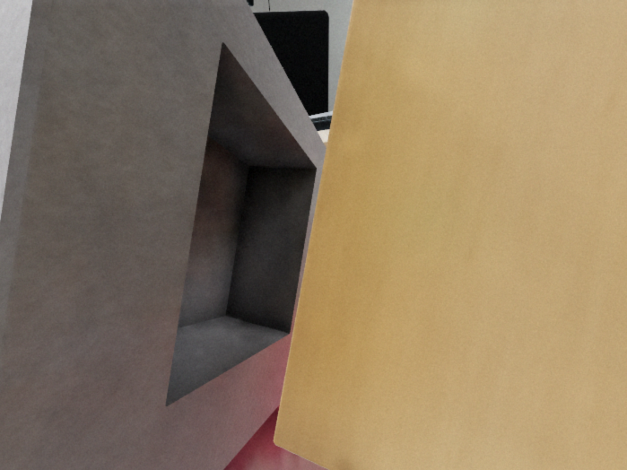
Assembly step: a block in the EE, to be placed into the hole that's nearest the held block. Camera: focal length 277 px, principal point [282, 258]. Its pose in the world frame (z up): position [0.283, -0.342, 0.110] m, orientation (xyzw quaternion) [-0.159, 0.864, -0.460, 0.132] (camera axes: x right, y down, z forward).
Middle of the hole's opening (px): [269, 243]
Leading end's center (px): [347, 240]
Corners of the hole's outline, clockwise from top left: [222, 40], [316, 168], [289, 333], [164, 407]
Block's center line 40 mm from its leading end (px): [583, 275]
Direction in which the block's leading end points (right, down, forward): [-0.91, -0.17, 0.37]
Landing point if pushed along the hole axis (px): [265, 230]
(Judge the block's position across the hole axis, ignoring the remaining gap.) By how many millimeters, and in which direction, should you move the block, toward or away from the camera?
3.4 mm away from the camera
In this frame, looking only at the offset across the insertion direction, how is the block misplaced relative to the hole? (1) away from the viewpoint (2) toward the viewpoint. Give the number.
2
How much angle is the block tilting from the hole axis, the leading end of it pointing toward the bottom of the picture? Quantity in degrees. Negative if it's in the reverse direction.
-1
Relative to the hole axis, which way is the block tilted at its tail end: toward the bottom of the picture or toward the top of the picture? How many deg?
Down, 1°
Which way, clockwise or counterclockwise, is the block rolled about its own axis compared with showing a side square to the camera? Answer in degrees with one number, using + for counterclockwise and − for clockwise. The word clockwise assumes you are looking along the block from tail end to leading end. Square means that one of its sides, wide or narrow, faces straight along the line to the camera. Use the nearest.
-5
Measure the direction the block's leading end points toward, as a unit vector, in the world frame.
[1.00, -0.01, 0.02]
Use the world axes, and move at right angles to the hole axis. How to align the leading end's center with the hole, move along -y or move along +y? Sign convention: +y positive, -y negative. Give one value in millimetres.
-1.2
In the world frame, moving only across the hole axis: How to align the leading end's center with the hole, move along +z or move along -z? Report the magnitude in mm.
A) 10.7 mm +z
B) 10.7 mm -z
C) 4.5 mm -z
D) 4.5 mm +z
C
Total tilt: 1°
